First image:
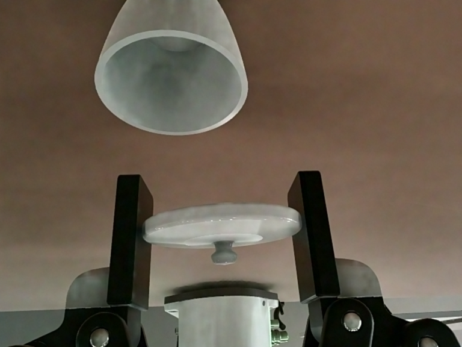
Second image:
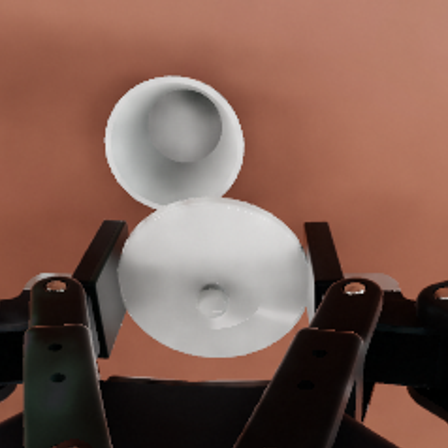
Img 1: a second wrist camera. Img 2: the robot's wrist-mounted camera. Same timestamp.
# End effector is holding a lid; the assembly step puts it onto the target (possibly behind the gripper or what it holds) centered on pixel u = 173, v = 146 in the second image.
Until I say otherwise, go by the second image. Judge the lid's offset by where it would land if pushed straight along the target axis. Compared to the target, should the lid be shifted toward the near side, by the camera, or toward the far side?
Toward the near side, 25.3 mm.
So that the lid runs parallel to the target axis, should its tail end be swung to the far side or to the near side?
near side
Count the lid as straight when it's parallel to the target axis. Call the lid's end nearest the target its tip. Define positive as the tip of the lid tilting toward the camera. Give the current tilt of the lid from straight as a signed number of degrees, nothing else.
7.6
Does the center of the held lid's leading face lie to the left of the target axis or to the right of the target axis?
right
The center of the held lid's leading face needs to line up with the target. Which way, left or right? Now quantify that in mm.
left, 21.6 mm
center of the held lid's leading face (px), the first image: [222, 222]
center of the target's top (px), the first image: [174, 92]
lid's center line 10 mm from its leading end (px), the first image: [224, 253]
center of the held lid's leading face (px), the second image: [214, 279]
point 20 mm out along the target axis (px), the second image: [164, 162]
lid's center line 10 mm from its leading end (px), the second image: [212, 300]
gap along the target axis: 28.9 mm
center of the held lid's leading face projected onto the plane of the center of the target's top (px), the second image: [219, 239]
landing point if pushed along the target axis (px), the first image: [218, 148]
